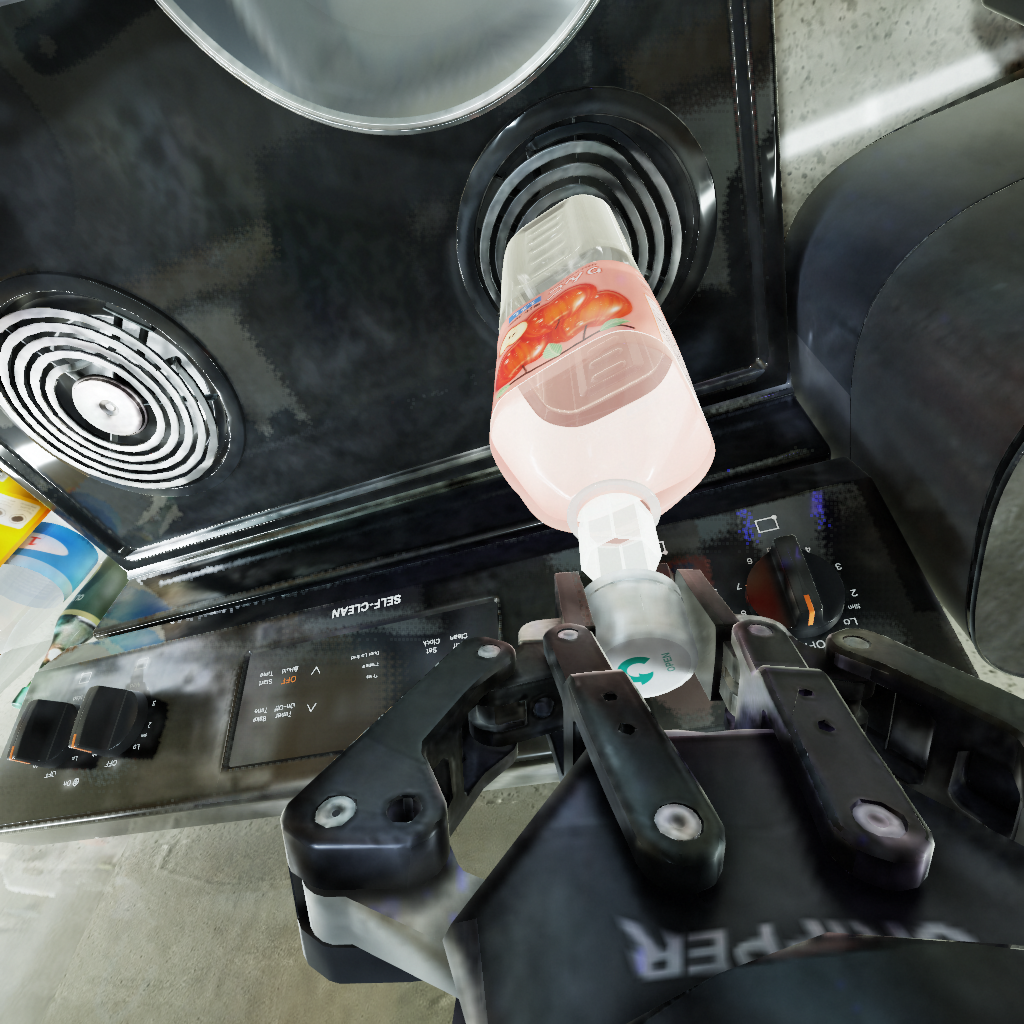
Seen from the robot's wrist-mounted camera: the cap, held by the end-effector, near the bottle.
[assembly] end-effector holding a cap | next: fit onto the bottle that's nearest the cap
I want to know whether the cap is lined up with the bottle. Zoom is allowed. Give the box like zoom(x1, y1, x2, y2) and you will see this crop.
zoom(510, 530, 710, 730)
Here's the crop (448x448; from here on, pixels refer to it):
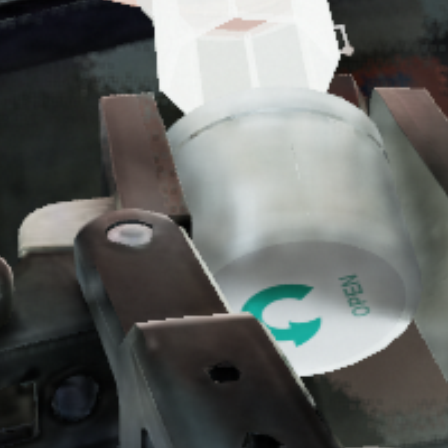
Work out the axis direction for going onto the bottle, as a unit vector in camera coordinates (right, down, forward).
[0.02, -0.68, 0.74]
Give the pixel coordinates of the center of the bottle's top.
(247, 74)
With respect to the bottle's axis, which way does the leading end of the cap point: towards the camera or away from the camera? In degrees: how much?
Away, 4 degrees
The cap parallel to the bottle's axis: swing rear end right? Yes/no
No
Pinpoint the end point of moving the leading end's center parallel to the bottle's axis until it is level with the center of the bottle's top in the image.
(250, 72)
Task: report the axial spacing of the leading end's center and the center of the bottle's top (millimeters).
17 mm
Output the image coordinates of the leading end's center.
(265, 165)
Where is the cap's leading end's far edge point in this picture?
(278, 238)
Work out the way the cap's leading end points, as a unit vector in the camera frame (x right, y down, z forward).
[-0.01, -0.62, 0.78]
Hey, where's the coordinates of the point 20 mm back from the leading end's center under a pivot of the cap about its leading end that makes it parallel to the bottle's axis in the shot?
(287, 295)
